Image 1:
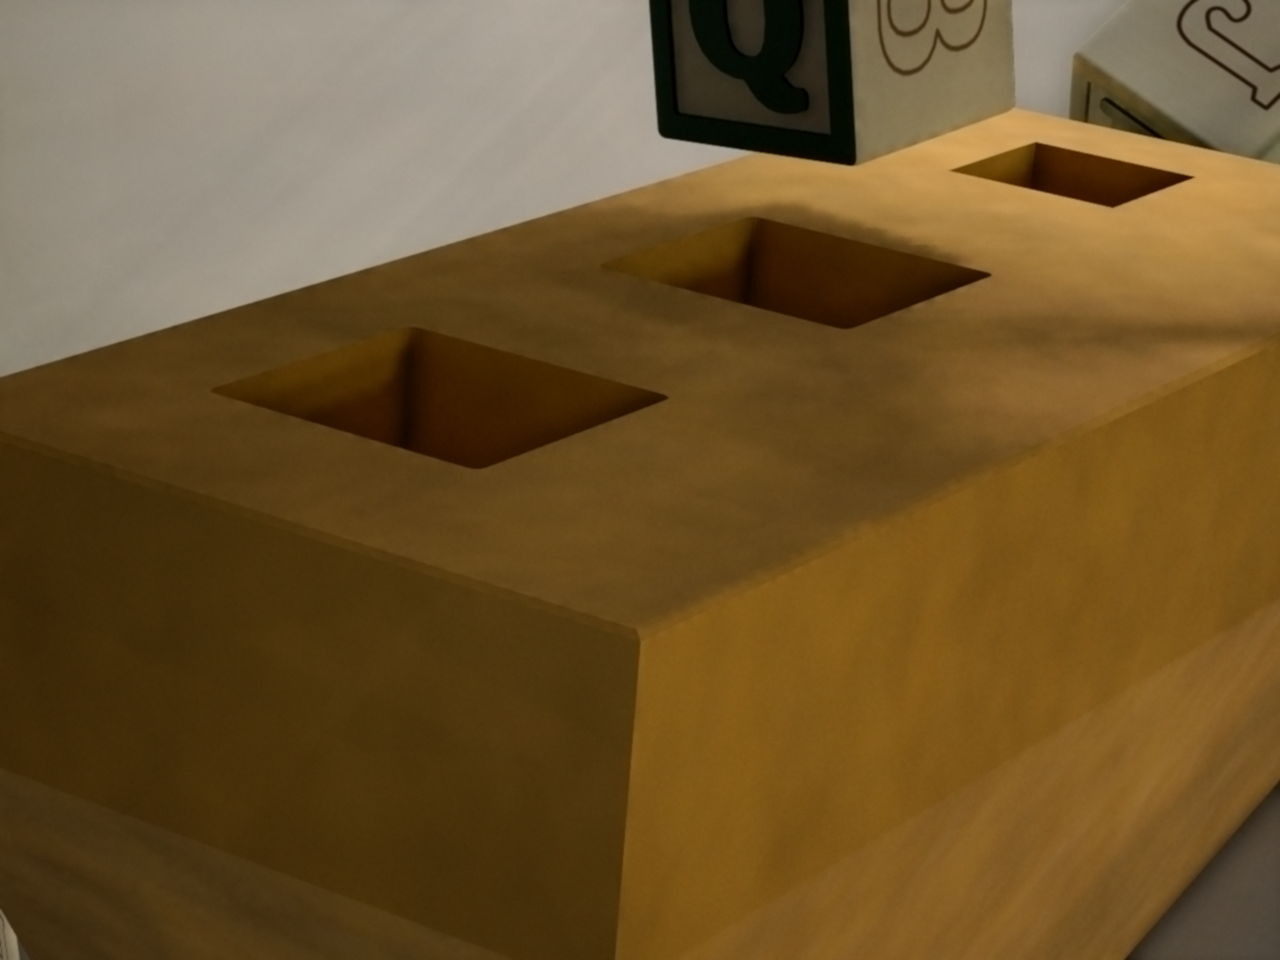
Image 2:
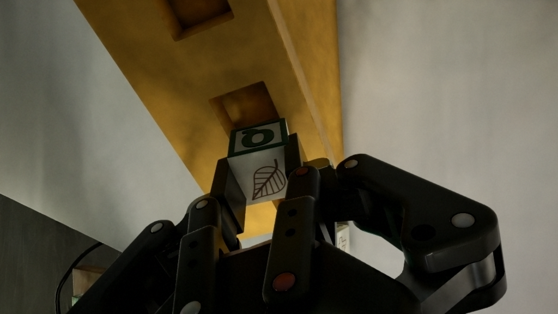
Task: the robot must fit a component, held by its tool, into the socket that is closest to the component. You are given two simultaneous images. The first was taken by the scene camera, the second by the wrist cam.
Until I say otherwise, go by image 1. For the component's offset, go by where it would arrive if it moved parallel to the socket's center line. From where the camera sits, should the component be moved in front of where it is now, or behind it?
in front
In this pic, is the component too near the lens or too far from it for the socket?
Too far
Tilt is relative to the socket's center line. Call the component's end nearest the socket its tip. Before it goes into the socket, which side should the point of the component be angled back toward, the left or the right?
It should be angled back toward the left.
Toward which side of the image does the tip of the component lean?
Right
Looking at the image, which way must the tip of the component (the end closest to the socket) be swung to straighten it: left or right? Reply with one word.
left
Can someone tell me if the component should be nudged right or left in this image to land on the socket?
It should be nudged left.
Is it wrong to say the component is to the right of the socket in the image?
No
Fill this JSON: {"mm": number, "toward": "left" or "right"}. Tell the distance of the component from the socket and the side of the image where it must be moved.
{"mm": 3.0, "toward": "left"}
